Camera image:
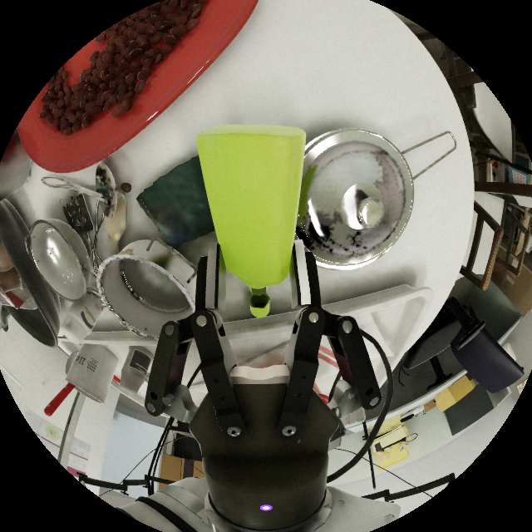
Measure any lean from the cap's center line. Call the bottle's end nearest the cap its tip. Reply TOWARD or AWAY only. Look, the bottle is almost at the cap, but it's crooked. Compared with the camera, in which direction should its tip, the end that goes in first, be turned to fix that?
TOWARD

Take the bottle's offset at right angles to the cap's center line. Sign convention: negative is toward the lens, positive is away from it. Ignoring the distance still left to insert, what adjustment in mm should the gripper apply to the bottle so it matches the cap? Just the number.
8.7

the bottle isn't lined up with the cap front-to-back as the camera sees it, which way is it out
forward, toward the camera
